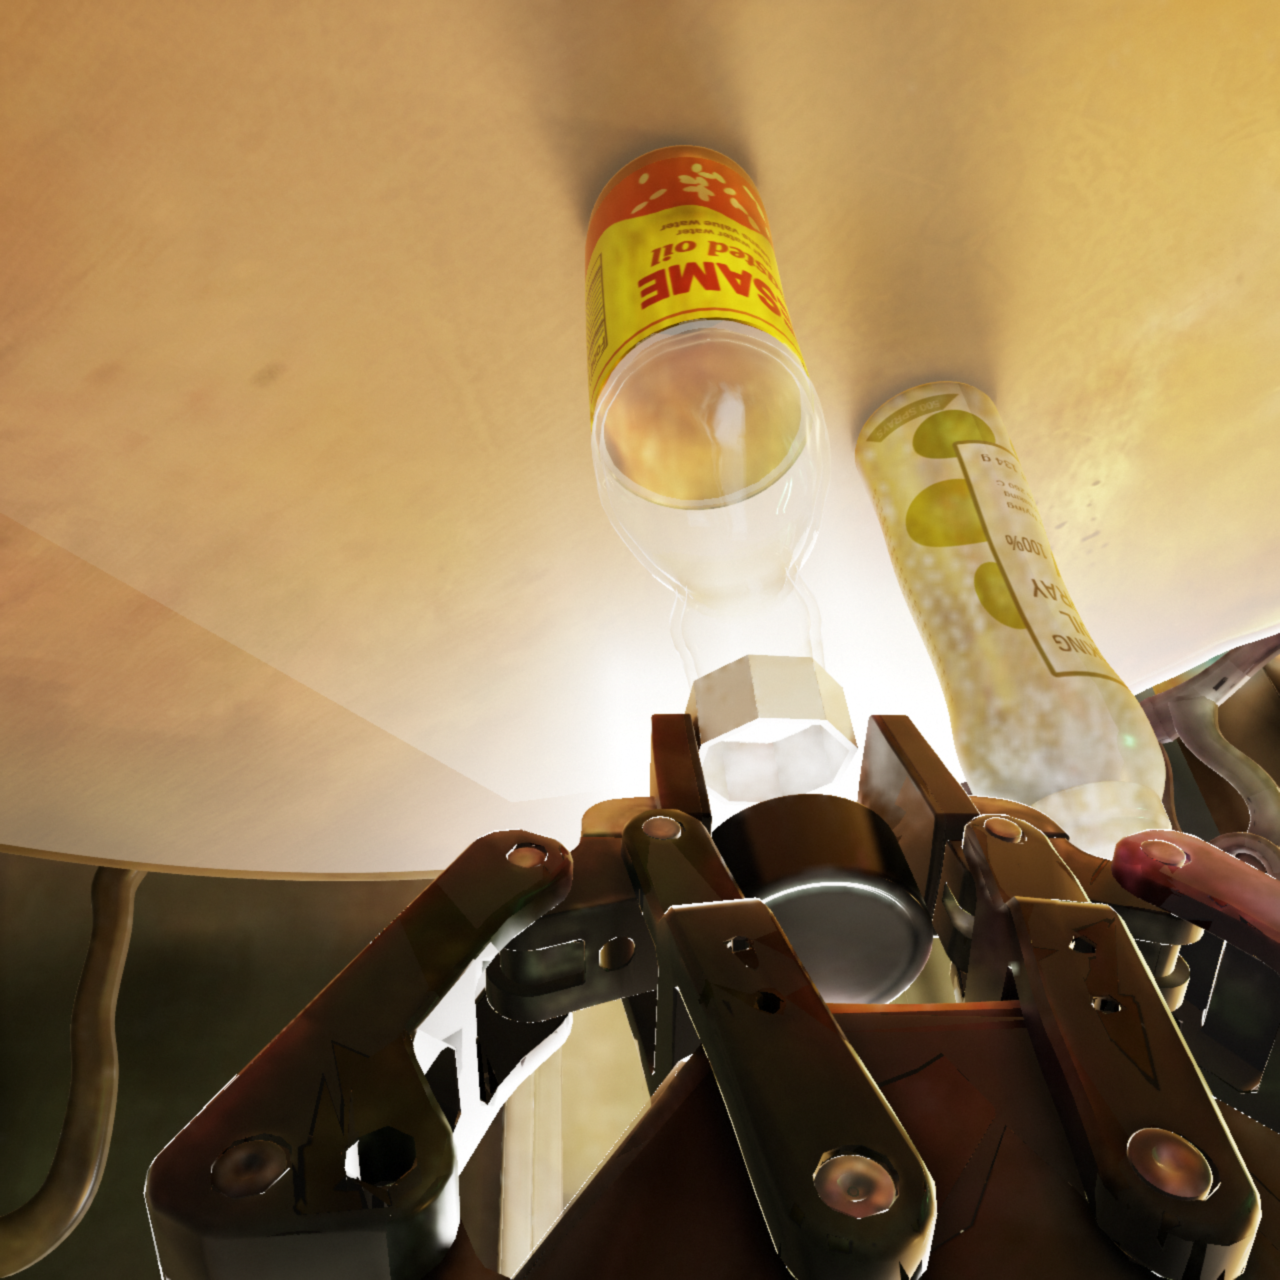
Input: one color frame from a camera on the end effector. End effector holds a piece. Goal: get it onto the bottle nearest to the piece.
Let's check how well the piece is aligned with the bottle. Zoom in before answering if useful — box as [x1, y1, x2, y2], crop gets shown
[500, 660, 990, 1150]
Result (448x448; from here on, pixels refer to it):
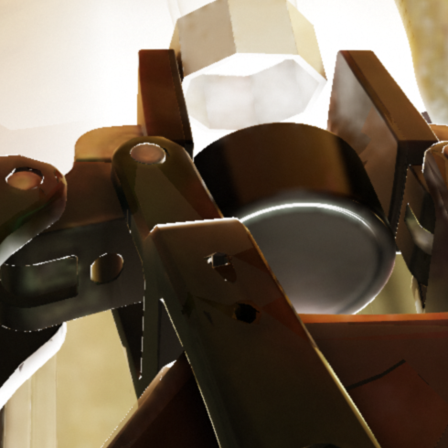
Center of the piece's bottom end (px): (268, 194)
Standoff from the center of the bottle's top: 20.8 mm

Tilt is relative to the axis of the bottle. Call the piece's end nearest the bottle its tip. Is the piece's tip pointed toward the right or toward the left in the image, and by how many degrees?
Toward the left, 3°

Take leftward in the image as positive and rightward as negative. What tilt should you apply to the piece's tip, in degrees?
-3°
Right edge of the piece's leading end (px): (367, 175)
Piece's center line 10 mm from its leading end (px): (279, 238)
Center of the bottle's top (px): (249, 95)

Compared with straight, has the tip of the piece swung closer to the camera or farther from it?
farther

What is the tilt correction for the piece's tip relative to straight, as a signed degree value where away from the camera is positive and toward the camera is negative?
-17°
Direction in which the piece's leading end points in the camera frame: [-0.05, -0.53, 0.85]
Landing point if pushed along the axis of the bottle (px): (250, 95)
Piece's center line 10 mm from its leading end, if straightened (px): (277, 248)
